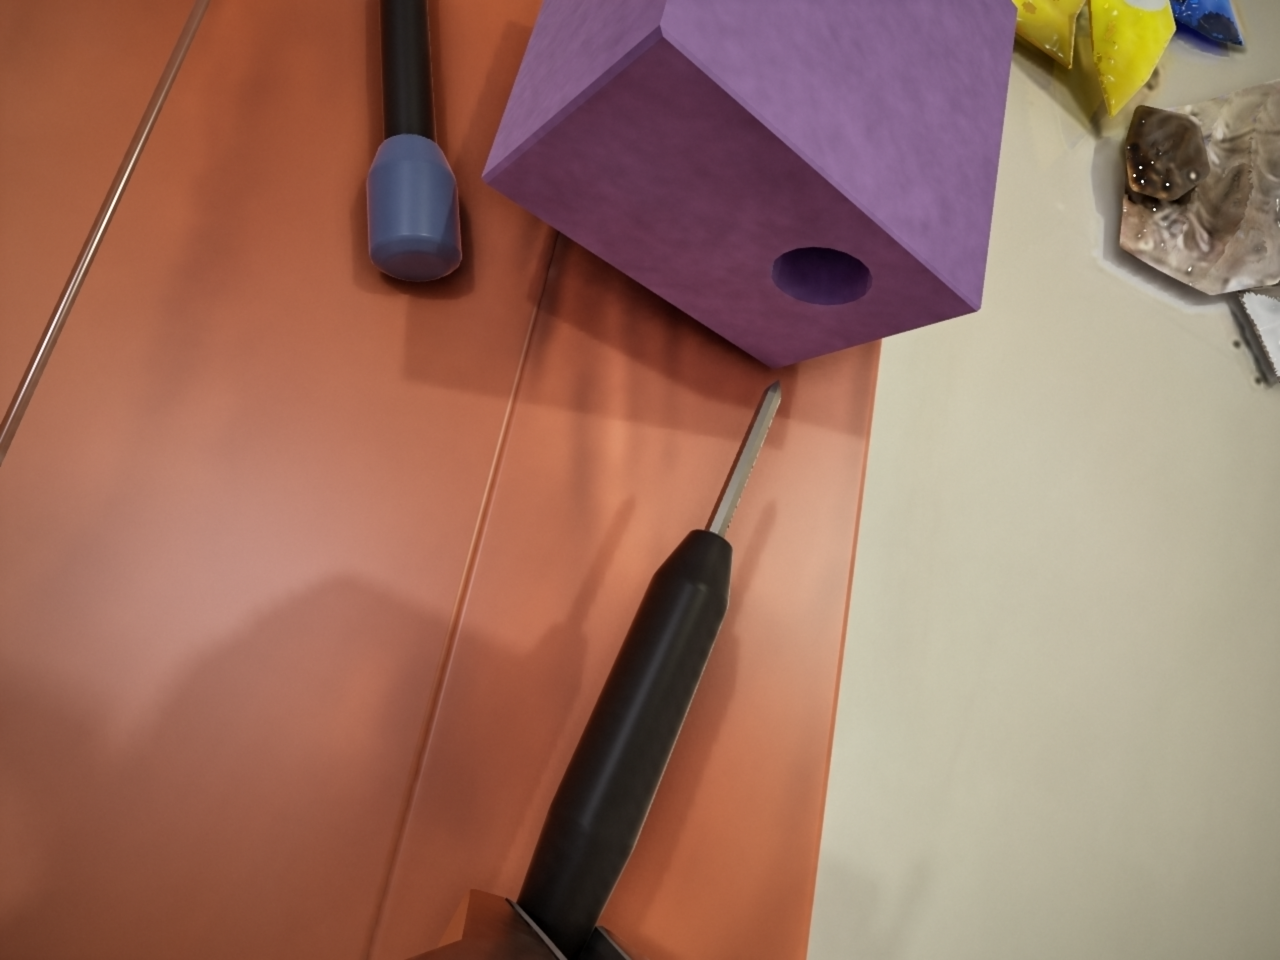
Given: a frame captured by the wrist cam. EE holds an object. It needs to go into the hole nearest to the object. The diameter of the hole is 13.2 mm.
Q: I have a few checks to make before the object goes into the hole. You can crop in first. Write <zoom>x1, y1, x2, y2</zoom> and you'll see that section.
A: <zoom>430, 80, 1080, 730</zoom>
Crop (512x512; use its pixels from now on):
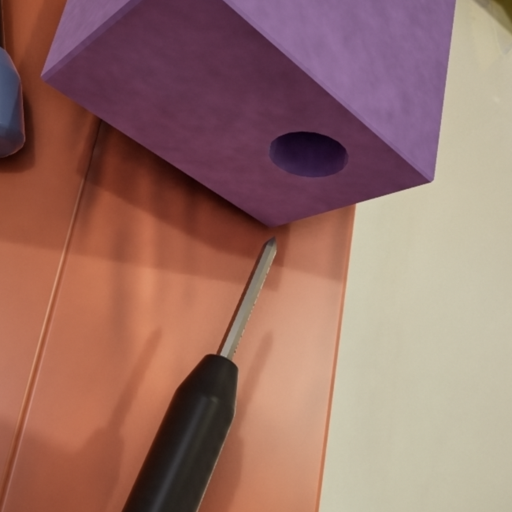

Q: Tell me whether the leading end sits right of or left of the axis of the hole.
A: left

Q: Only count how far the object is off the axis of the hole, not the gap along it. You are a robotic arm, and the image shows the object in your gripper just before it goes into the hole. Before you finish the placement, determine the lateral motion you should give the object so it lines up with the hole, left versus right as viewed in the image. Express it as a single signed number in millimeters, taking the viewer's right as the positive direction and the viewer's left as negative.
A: +2.7 mm

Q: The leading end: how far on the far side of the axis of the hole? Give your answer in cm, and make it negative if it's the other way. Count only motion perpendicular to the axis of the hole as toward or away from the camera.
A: -0.14

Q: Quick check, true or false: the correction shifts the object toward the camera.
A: False

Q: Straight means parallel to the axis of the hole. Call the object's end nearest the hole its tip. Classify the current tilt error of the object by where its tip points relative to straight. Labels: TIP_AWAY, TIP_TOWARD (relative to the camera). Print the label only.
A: TIP_AWAY

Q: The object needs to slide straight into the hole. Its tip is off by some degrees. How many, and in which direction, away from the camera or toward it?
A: 4 degrees, away from the camera.

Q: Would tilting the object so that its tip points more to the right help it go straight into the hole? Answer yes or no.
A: no

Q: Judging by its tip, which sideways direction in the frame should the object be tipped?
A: Left
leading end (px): (274, 235)
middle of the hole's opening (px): (307, 155)
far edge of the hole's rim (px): (303, 176)
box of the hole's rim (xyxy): [268, 131, 348, 177]
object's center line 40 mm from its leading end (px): (174, 474)
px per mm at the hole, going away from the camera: 3.4
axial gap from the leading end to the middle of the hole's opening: 1.60 cm
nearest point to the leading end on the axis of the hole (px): (290, 242)
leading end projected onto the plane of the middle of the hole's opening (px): (292, 148)
